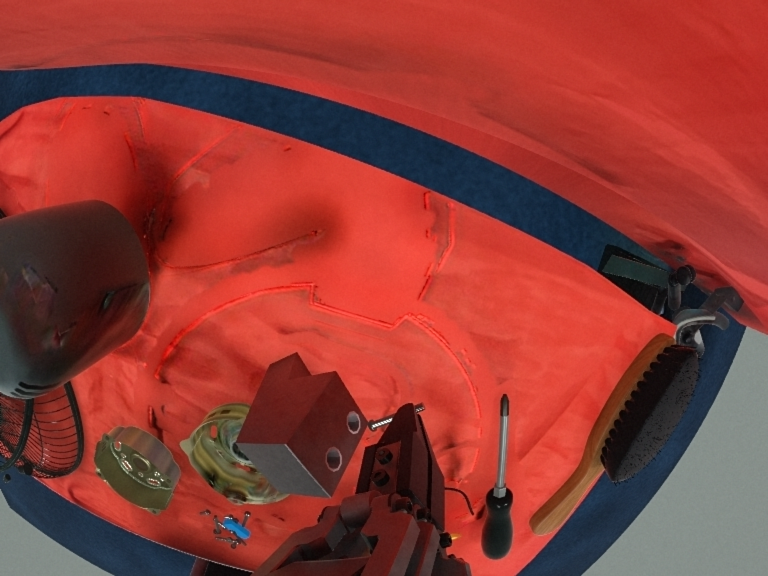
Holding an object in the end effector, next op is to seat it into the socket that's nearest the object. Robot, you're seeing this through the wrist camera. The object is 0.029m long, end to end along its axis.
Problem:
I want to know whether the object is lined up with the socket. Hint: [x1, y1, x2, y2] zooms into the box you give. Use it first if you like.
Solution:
[330, 390, 430, 490]
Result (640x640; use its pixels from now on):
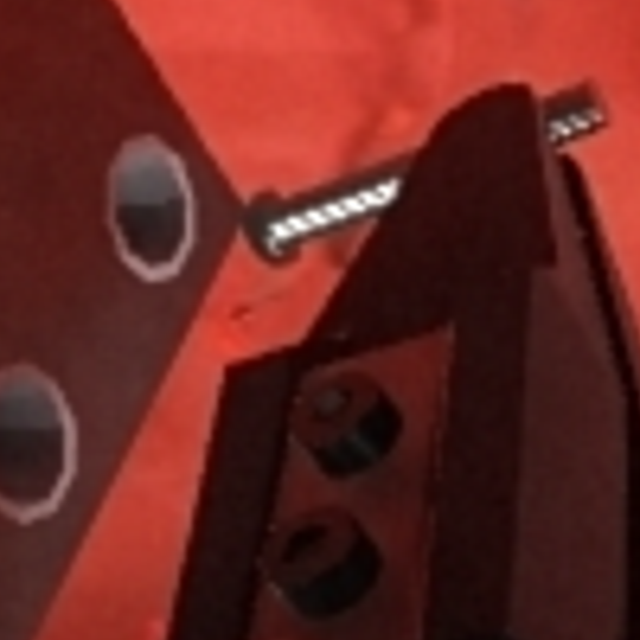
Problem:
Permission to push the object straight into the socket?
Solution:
Not yet. Swing the object's rear end 13° down in the image and 10° toward the camera, pivoting on its leading end. Move the object 2.9 mm up in the image. Then push it straight in.
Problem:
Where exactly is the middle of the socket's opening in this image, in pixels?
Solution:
[151, 208]
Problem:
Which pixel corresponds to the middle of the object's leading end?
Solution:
[253, 235]
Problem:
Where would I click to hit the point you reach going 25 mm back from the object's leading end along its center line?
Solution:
[553, 120]
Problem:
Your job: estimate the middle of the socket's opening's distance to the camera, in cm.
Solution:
17.4 cm
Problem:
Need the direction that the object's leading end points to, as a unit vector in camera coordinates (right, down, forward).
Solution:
[-0.88, 0.44, 0.19]
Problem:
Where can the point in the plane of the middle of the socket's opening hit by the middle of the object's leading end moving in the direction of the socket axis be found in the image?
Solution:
[155, 244]
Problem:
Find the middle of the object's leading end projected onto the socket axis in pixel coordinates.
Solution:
[248, 198]
